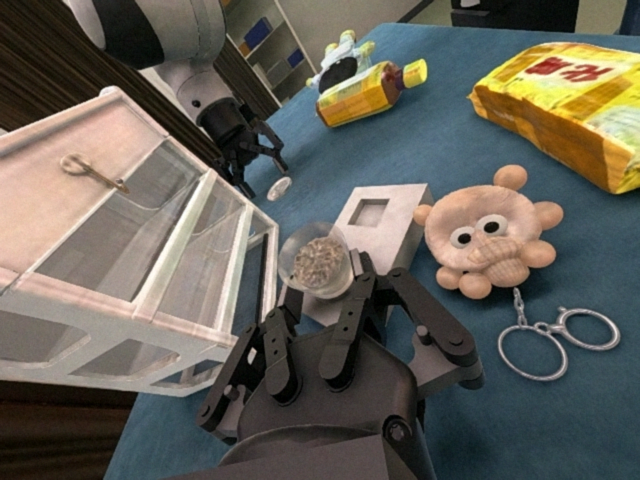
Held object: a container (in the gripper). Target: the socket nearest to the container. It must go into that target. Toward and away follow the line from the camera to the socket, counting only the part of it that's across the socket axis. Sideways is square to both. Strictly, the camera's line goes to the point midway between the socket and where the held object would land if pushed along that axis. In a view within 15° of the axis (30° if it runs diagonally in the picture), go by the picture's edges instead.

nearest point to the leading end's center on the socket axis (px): (330, 273)
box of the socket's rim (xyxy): [312, 253, 359, 303]
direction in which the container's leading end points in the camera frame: [0.43, 0.52, 0.74]
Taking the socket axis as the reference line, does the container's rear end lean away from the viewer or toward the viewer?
toward
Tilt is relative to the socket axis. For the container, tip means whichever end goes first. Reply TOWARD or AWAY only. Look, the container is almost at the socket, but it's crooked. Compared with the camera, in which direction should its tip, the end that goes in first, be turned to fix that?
TOWARD
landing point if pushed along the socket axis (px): (334, 277)
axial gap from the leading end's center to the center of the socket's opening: 7.3 mm
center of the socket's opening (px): (334, 277)
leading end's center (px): (330, 273)
